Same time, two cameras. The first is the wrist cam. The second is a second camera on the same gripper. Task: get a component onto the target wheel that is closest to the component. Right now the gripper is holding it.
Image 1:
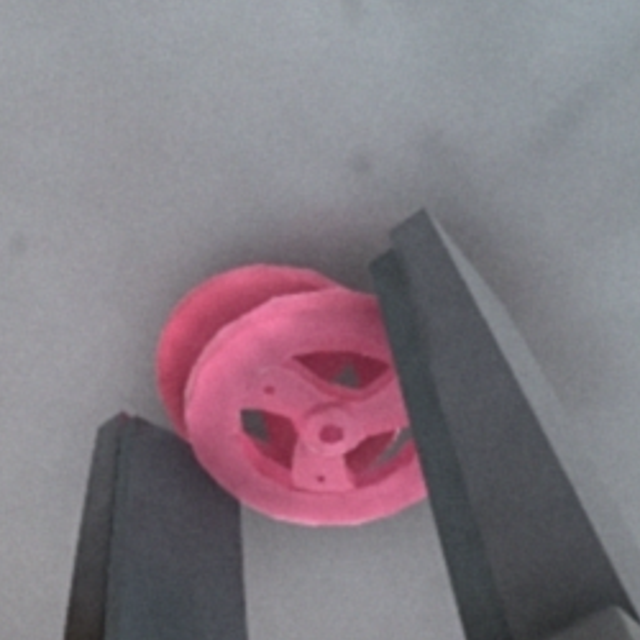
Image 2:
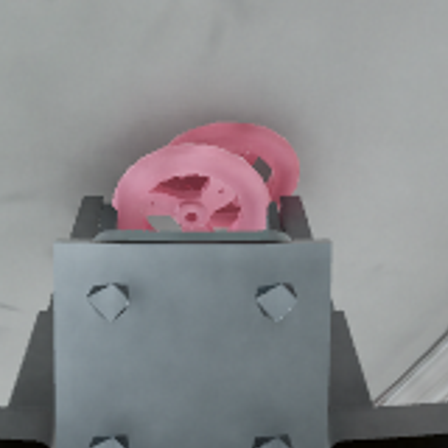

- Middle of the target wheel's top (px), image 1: (275, 397)
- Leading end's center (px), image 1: (330, 404)
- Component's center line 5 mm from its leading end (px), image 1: (331, 434)
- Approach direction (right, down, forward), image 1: [0.08, -0.37, 0.93]
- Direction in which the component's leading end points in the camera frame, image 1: [-0.08, -0.47, 0.88]
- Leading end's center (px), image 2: (191, 201)
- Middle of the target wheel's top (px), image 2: (226, 186)
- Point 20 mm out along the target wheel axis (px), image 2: (236, 265)
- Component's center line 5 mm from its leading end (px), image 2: (191, 217)
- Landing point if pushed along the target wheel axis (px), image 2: (189, 182)
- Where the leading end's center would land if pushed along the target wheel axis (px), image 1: (336, 380)
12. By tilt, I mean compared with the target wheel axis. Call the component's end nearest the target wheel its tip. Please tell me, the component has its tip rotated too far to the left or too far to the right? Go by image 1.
Too far to the left.
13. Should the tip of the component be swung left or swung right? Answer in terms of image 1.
It should be swung right.
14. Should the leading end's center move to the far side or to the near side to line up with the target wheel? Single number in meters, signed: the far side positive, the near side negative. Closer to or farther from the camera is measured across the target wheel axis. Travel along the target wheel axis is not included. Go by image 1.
0.0048
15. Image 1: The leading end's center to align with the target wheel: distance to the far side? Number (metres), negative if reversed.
0.0048
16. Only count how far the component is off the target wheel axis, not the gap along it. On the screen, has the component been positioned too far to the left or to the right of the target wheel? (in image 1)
It has been positioned too far to the right.
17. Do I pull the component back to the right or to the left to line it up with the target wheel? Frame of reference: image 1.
left
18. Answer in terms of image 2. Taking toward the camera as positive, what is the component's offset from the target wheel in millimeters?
2.6 mm
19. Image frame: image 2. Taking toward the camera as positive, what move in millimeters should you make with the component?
-2.6 mm
